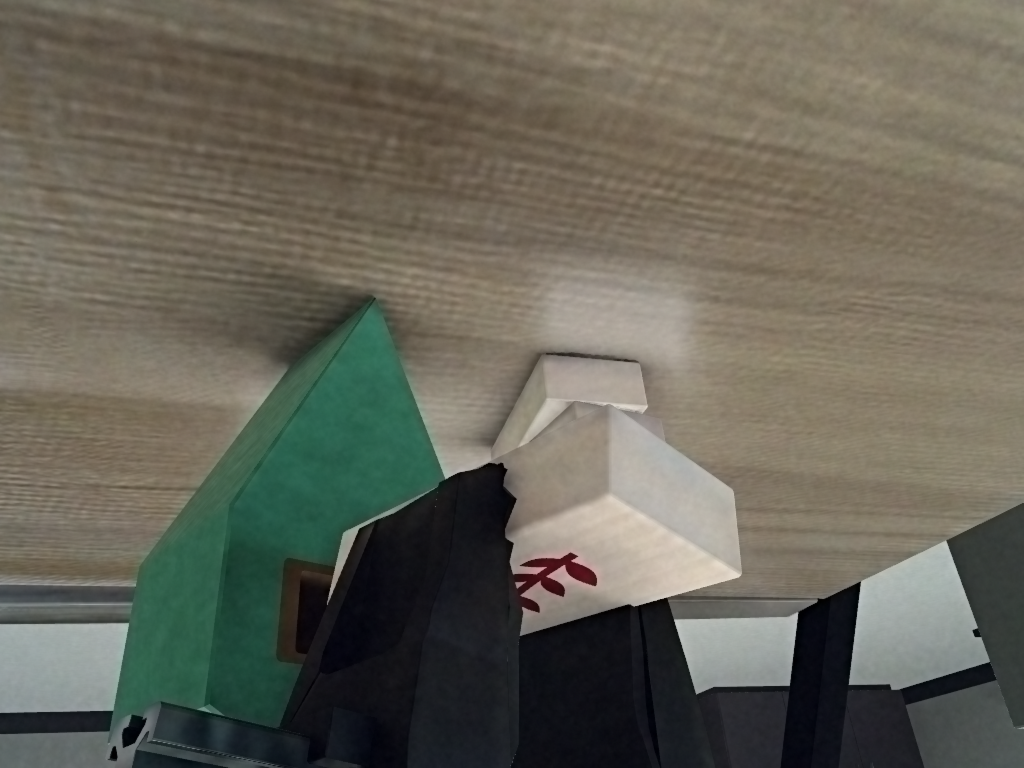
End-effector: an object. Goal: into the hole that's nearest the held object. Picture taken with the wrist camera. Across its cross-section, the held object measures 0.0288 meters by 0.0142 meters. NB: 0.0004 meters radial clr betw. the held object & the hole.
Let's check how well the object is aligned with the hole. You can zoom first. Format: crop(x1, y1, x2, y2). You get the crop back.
crop(150, 198, 720, 768)
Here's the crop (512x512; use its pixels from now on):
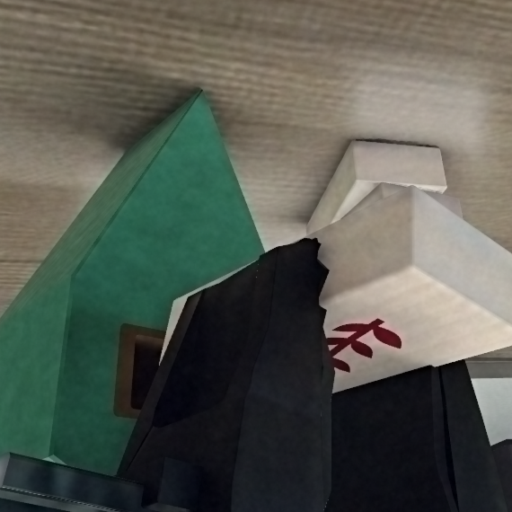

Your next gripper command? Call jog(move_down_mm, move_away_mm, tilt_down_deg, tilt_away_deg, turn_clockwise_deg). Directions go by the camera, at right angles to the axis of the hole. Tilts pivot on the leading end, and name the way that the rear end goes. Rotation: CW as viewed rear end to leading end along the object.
jog(1.9, 1.9, -2, 0, -10)

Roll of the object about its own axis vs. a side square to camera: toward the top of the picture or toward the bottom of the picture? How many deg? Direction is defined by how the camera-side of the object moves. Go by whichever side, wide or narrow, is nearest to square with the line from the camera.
Up, 35°

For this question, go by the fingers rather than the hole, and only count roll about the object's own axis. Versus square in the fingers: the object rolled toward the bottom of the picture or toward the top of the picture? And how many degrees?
Up, 2°

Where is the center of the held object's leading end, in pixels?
[224, 357]

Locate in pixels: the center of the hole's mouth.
[194, 380]

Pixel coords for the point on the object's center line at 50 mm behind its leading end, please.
[419, 284]

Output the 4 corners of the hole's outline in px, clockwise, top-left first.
[135, 333], [249, 355], [250, 423], [130, 408]

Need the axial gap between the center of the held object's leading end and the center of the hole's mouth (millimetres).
14.1 mm

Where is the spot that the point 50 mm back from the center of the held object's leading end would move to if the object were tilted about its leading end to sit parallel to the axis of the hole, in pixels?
[415, 275]

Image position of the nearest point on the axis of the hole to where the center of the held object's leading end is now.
[235, 363]

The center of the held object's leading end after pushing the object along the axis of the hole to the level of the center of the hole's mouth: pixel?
[184, 374]

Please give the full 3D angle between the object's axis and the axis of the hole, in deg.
2°

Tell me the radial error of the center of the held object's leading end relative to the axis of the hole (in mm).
2.7 mm
